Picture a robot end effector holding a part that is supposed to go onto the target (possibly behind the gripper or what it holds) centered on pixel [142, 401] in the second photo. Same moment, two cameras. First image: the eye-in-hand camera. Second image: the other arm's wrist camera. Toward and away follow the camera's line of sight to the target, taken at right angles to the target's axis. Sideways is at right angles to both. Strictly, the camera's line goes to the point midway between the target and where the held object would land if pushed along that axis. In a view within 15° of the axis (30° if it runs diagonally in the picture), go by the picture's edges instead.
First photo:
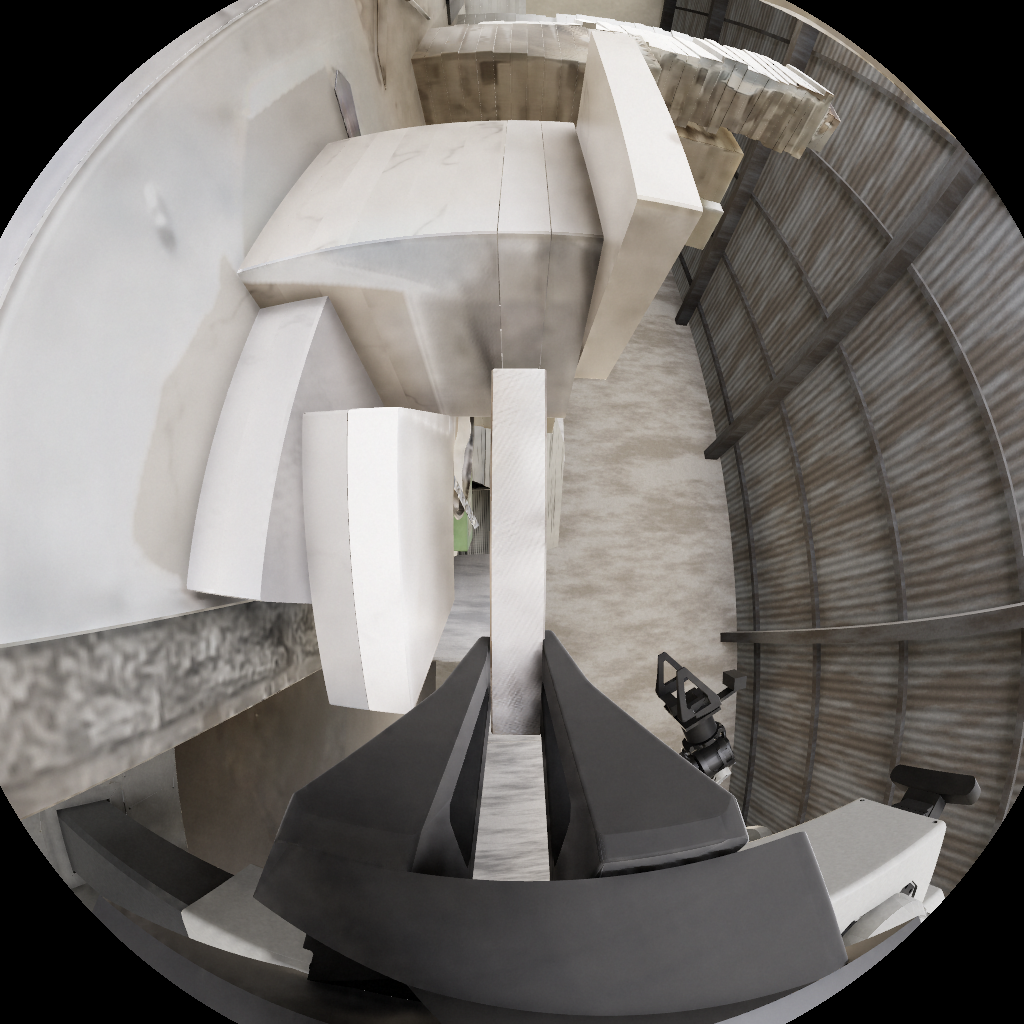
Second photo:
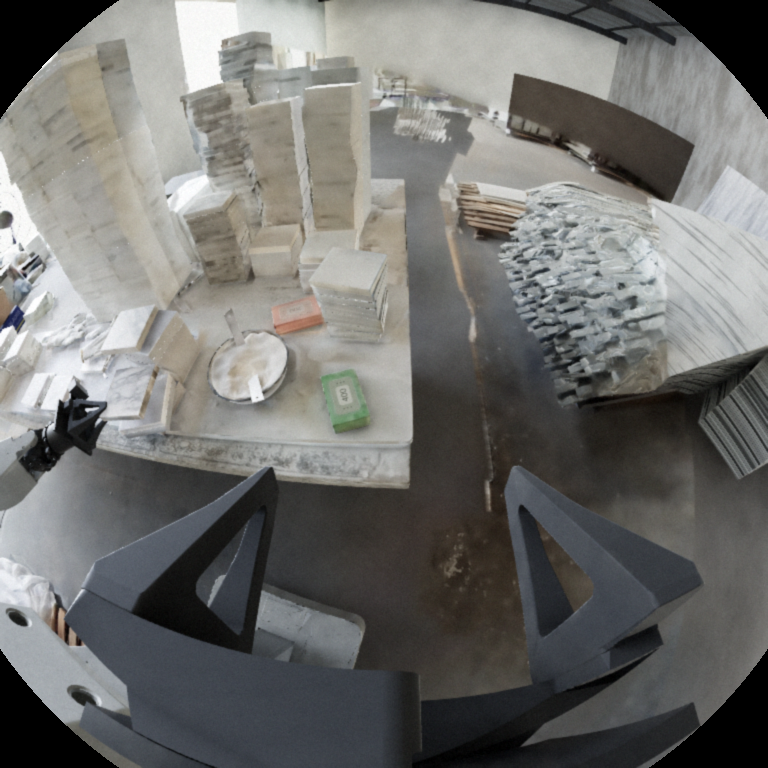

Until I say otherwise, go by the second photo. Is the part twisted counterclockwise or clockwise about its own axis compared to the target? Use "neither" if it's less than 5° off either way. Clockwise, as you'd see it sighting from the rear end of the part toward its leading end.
clockwise

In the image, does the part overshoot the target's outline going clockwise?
Yes.

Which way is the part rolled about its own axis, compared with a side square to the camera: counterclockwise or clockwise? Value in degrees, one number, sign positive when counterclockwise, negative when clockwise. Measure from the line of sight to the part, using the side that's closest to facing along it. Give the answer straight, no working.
+32

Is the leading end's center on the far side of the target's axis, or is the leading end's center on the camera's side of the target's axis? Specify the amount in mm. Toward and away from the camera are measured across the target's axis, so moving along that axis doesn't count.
5.6 mm to the far side

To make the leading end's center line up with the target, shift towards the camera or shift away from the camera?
towards

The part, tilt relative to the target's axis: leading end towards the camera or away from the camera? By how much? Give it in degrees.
1° towards

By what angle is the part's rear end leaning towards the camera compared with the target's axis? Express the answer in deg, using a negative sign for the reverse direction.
-1
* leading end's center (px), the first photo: (500, 543)
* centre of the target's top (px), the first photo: (434, 534)
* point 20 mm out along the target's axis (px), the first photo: (484, 535)
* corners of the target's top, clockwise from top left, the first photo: (393, 396), (453, 416), (456, 599), (413, 716)
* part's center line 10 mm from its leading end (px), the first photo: (527, 543)
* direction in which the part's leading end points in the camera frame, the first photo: [-1.00, -0.01, 0.02]
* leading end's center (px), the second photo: (130, 394)
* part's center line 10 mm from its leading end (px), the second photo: (127, 391)
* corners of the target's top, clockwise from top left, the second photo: (127, 384), (168, 373), (161, 421), (118, 431)
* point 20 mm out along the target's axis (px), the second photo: (136, 395)
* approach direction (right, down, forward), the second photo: [0.00, 0.55, 0.83]
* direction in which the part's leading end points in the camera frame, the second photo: [0.01, 0.56, 0.83]
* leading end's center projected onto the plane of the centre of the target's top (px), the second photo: (139, 403)
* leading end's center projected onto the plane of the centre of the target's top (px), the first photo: (430, 541)

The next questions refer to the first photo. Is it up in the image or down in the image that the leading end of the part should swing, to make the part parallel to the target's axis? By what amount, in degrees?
0°

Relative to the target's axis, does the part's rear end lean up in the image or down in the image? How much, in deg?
0°
